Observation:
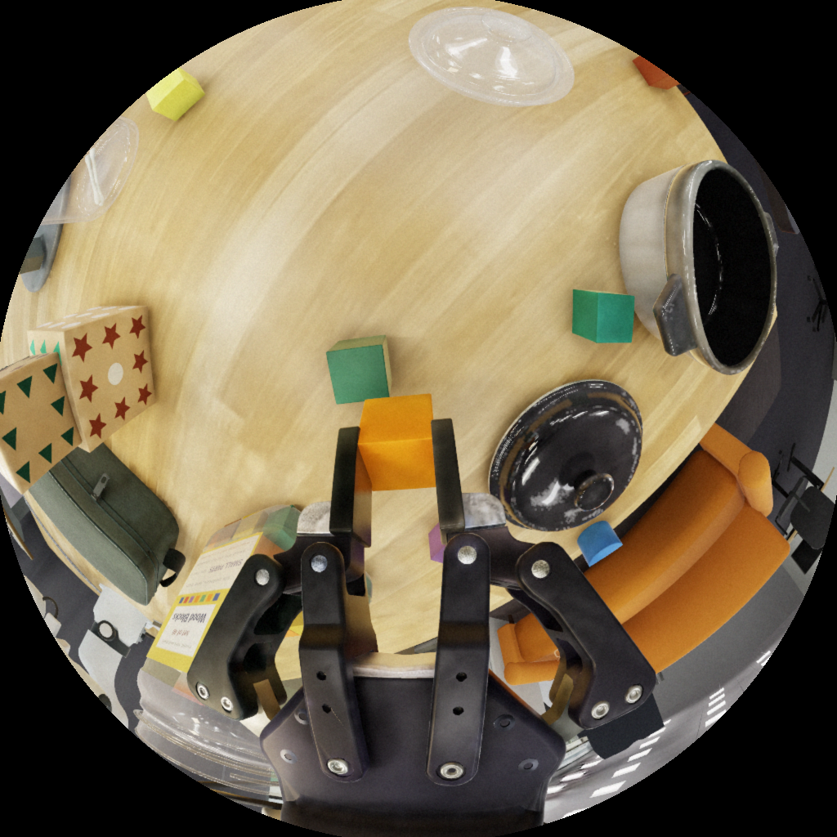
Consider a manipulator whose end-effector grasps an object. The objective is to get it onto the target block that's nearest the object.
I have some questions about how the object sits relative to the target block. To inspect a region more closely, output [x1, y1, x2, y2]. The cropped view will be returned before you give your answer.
[290, 250, 520, 480]
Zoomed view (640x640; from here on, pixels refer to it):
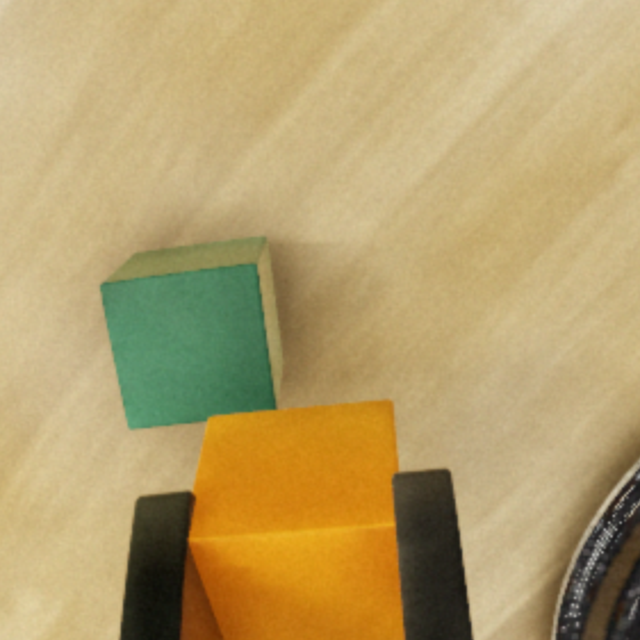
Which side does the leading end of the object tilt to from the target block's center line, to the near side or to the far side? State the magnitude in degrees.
13° to the near side
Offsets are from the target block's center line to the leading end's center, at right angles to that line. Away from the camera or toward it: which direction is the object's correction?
Toward the camera.
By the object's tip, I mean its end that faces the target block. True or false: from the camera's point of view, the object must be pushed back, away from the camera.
False
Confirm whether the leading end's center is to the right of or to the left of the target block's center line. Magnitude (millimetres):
23 mm right
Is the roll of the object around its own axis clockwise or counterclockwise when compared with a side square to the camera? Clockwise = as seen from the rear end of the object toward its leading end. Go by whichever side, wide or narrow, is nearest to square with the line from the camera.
Counterclockwise
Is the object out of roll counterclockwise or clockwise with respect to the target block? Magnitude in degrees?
1° counterclockwise
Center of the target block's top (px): (188, 350)
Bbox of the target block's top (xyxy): [97, 262, 278, 432]
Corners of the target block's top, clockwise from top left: (97, 284), (257, 262), (278, 415), (127, 432)
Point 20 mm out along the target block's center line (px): (166, 396)
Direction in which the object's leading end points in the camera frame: [-0.01, -0.64, 0.77]
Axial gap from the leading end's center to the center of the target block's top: 15 mm
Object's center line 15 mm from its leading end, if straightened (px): (310, 528)
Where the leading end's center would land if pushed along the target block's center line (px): (312, 435)
